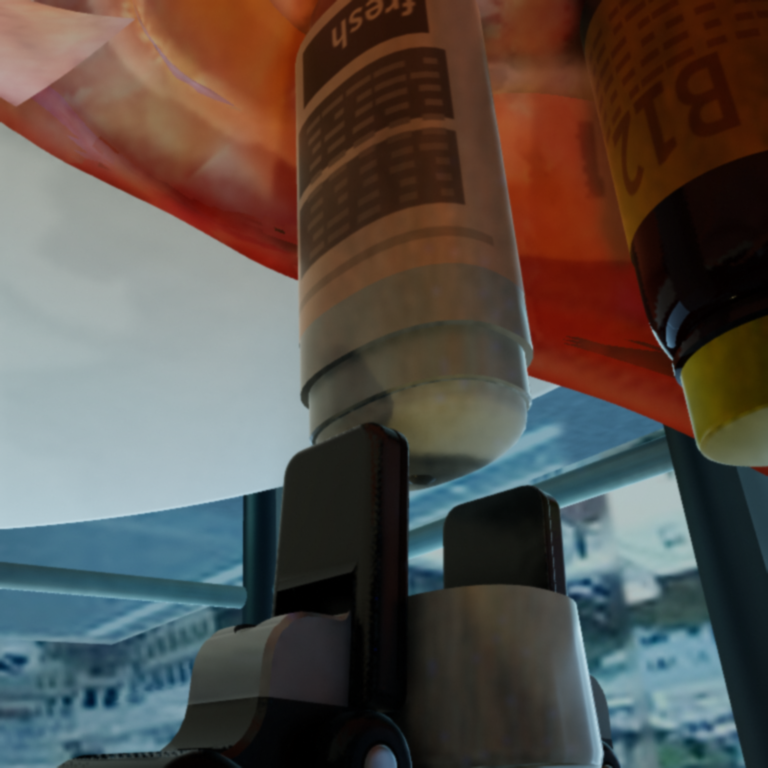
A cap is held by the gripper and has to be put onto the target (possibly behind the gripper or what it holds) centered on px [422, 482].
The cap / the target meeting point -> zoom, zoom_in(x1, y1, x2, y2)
zoom_in(130, 338, 560, 768)
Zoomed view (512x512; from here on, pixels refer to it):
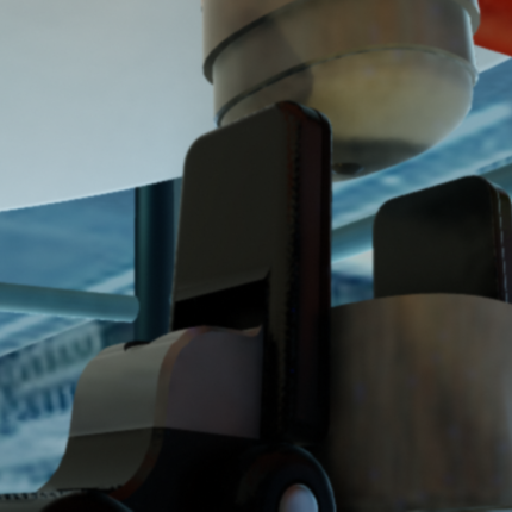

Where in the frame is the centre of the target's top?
(347,172)

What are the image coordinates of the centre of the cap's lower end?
(358,344)

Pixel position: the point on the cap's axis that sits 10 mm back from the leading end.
(366,430)

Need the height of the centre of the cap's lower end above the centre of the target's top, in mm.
23.8

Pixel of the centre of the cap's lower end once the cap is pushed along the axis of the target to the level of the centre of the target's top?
(342,163)

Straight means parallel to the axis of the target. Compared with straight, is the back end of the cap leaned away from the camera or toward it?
Toward the camera

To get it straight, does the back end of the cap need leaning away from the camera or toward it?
Away from the camera

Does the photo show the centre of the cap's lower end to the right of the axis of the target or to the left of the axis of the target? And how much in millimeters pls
0.6 mm left

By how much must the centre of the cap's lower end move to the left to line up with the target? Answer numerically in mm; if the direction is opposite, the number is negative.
-0.6

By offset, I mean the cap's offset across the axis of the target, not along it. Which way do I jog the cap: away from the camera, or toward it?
away

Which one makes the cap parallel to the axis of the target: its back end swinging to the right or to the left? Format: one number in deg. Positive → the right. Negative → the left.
0
